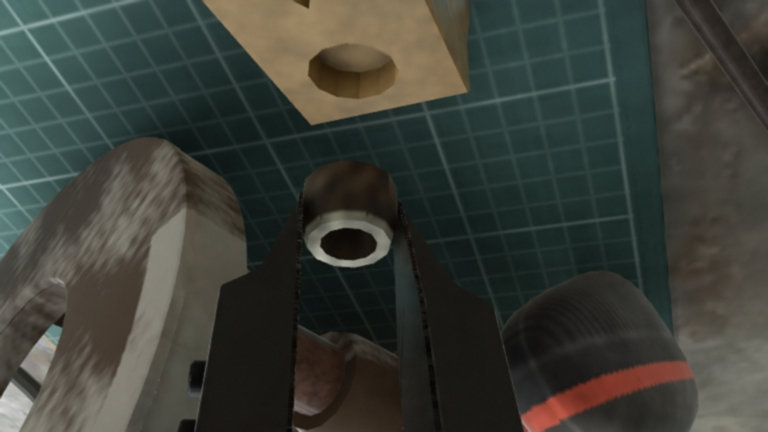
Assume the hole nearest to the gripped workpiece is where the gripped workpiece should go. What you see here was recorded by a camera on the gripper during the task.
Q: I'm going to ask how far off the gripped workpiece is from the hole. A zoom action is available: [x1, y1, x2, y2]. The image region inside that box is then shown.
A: [170, 0, 590, 420]
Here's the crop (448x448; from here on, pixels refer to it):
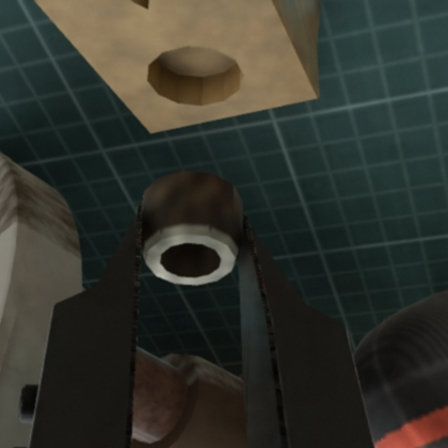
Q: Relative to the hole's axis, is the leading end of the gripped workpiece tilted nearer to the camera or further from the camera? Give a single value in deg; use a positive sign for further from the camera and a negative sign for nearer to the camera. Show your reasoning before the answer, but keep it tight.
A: If it were straight, the gripped workpiece would be seen about 63° from end-on
It's seen about 51° from end-on
Its rear end leans 63 - 51 = 12° nearer to the camera, so its leading end points further from the camera
Answer: 12
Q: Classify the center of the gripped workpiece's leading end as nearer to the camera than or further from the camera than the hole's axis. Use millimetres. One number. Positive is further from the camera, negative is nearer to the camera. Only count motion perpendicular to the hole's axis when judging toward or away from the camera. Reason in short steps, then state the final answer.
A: Leading end at [191, 204], hole at [195, 77]
Gap along the axis ≈ 31.2 mm
Pushed straight in, it lands at [196, 69]
Its miss has a component of 8.7 px nearer to the camera
Scale that way ≈ 2.96 px/mm
Offset = 8.7 / 2.96 = 2.9 mm
Answer: -2.9
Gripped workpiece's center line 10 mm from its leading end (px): [190, 247]
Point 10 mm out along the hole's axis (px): [193, 117]
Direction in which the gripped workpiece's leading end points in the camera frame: [-0.01, -0.80, 0.60]
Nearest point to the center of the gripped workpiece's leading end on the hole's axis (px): [191, 210]
